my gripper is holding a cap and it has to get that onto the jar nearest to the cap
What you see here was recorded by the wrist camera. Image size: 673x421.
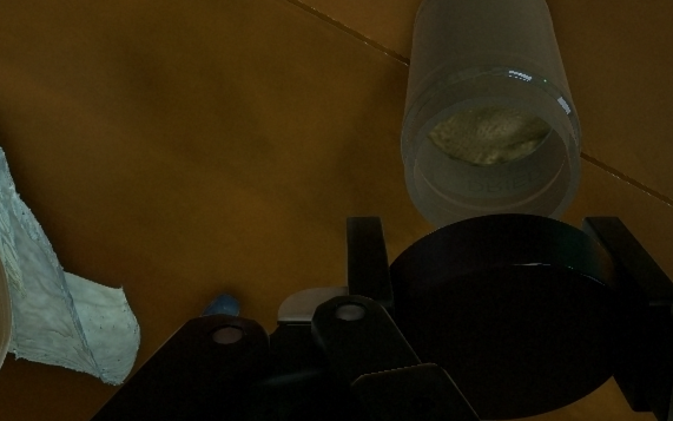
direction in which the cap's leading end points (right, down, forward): [0.00, -0.63, 0.77]
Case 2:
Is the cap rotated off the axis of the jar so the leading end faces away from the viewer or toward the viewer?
toward
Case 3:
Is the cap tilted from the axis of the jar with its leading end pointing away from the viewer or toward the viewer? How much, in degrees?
toward, 9.7°
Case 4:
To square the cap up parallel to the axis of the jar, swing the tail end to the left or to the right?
left
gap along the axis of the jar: 36.7 mm
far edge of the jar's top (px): [496, 244]
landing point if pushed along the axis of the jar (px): [488, 191]
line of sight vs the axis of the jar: 31.7°
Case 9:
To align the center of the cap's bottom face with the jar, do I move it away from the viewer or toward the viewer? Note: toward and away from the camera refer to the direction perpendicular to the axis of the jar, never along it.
toward
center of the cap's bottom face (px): [494, 298]
